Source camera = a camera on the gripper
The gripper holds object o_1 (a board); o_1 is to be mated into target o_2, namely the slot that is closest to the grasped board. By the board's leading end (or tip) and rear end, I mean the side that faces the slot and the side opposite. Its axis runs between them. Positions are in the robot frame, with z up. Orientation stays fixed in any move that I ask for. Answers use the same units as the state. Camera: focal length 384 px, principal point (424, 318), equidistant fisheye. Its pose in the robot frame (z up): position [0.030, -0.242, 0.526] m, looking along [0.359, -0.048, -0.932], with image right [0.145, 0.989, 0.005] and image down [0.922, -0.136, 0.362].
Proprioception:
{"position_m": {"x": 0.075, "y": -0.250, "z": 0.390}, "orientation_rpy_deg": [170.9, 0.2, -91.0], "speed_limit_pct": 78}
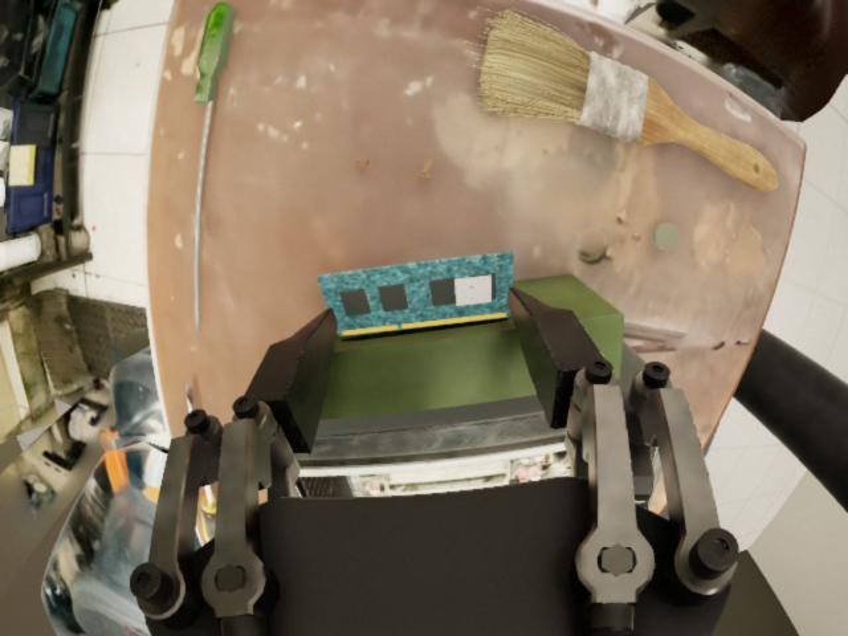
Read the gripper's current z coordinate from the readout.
0.390 m
